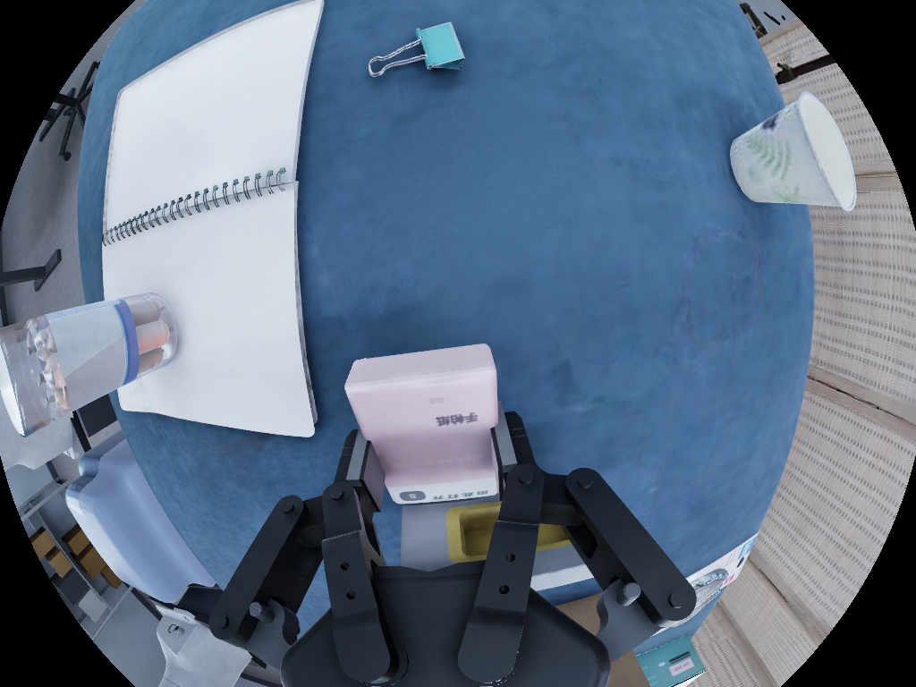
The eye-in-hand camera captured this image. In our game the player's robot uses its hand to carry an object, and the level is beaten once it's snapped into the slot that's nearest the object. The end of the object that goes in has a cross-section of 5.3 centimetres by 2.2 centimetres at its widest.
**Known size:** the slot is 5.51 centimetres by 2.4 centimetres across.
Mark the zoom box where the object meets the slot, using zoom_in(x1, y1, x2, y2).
zoom_in(230, 280, 620, 670)
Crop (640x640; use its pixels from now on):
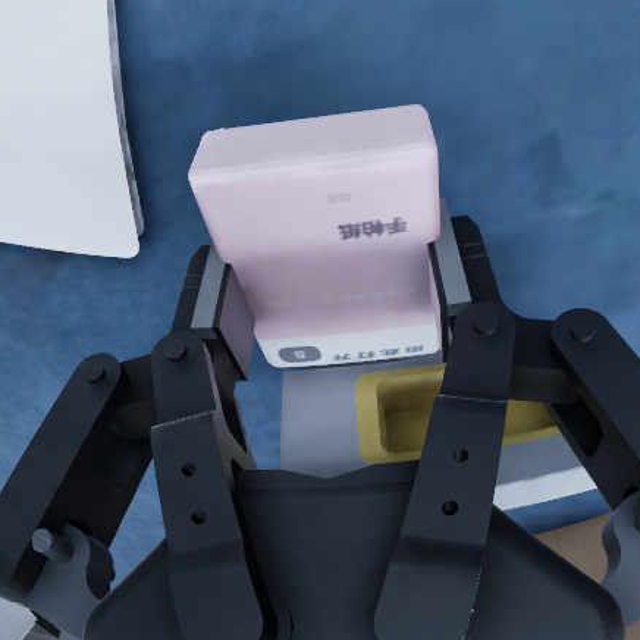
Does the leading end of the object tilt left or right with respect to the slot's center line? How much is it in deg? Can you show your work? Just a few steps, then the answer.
Leading end at [355, 337]
50 mm back along its center line: [325, 219]
If it were straight, that would be at [326, 232]
The difference has a component of 0.4 px left
At about 4.1 px/mm, that's 0.4 / 4.1 = 0.1 mm
Its rear end leans asin(0.1 / 50) = 0° that way
Answer: 0°
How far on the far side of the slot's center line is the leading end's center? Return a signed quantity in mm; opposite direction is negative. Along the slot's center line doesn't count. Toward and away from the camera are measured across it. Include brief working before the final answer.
Leading end at [355, 337], slot at [476, 402]
Gap along the axis ≈ 1.2 mm
Pushed straight in, it lands at [355, 339]
Its miss has a component of 79.1 px away from the camera
Scale that way ≈ 2.94 px/mm
Offset = 79.1 / 2.94 = 26.9 mm
Answer: 26.9
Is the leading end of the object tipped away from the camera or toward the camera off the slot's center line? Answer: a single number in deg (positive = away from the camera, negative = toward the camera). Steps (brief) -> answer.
If it were straight, the object would be seen about 31° from end-on
It's seen about 36° from end-on
Its rear end leans 36 - 31 = 5° away from the camera, so its leading end points toward the camera
Answer: -5
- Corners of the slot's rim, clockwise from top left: [375, 379], [559, 349], [580, 420], [381, 454]
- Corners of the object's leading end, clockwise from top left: [277, 318], [432, 302], [441, 354], [272, 370]
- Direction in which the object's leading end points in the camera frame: [0.12, 0.86, 0.49]
